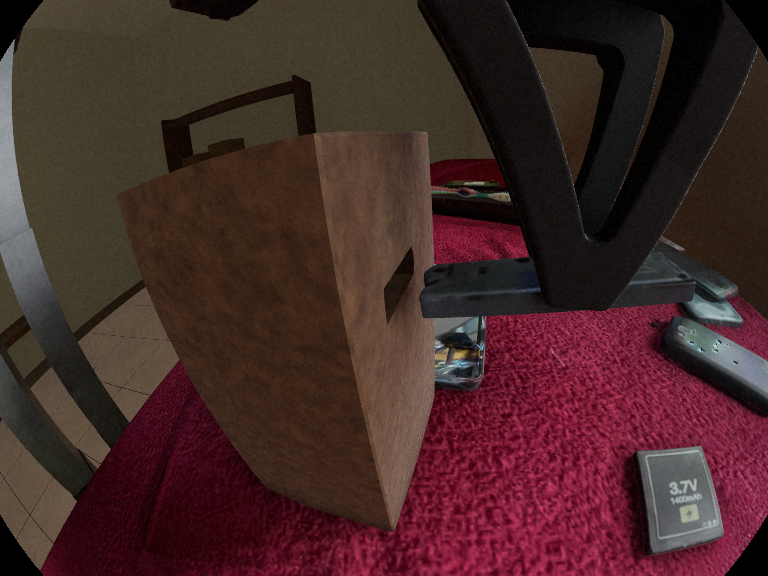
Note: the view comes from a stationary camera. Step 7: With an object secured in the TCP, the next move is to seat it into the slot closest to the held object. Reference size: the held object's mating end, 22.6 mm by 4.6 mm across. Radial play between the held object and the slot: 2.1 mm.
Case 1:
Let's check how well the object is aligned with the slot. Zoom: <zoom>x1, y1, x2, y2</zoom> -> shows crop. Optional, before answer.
<zoom>308, 40, 768, 500</zoom>
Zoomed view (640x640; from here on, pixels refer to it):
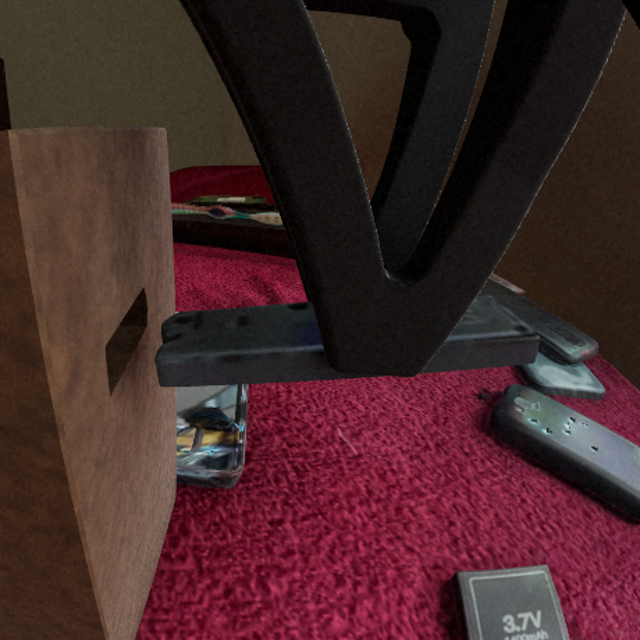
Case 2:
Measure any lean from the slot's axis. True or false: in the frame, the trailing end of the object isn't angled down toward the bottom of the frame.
True
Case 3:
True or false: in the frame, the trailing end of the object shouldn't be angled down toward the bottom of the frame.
False
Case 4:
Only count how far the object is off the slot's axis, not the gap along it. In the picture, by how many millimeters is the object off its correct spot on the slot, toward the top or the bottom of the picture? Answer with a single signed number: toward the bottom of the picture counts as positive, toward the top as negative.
+1.9 mm
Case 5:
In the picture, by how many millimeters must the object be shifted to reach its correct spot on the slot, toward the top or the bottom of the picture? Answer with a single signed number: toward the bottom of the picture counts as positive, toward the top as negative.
-1.9 mm
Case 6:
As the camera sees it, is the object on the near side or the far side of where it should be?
the far side
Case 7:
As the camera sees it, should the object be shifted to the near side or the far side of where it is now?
the near side
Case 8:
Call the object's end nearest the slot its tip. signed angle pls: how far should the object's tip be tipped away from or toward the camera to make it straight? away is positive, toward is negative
-2.9°
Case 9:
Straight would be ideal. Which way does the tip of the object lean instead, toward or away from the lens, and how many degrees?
Away from the lens, 2.9°
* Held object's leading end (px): [158, 346]
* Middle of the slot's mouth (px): [130, 333]
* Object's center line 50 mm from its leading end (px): [436, 326]
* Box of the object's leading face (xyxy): [145, 314, 169, 384]
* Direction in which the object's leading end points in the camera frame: [-0.93, 0.07, 0.36]
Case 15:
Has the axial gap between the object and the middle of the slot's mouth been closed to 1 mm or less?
No
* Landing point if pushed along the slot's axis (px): [131, 344]
